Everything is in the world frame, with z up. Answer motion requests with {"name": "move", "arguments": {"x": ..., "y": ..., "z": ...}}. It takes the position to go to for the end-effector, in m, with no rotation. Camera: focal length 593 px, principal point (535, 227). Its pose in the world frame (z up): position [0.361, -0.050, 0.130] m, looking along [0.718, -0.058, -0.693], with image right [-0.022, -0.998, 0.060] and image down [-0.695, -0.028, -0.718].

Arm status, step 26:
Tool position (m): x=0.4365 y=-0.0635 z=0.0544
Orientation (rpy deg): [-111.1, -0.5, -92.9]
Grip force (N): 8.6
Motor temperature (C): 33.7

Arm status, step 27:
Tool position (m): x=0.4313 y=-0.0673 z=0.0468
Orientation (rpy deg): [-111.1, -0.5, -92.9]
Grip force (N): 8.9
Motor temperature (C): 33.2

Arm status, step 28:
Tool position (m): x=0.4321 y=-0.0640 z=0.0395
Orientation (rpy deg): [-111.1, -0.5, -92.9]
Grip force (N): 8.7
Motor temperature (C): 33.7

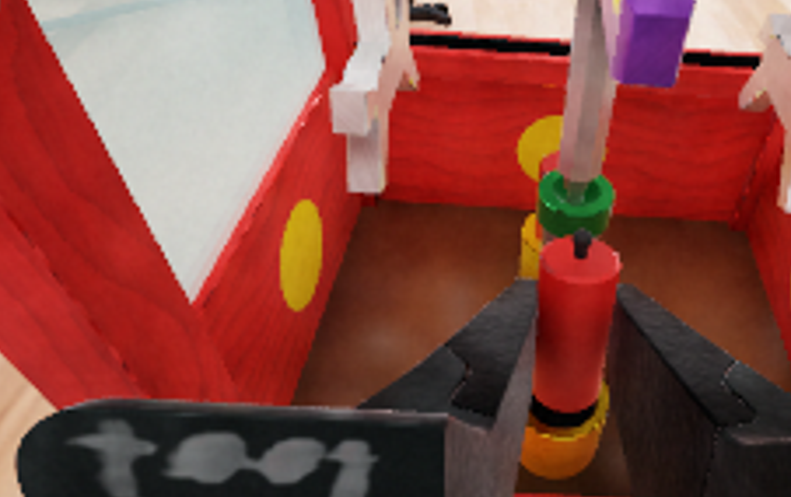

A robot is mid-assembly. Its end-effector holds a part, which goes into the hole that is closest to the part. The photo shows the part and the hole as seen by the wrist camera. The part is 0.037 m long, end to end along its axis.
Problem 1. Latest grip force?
8.7 N
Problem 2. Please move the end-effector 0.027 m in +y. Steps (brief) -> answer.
Now at x=0.4321 y=-0.0640 z=0.0395
Move by x=0.0000 y=0.0270 z=0.0000
x: 0.4321 + 0.0000 = 0.4321
y: -0.0640 + 0.0270 = -0.0370
z: 0.0395 + 0.0000 = 0.0395
Answer: {"name": "move", "arguments": {"x": 0.4321, "y": -0.0370, "z": 0.0395}}
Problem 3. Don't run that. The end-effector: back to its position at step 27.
{"name": "move", "arguments": {"x": 0.4313, "y": -0.0673, "z": 0.0468}}
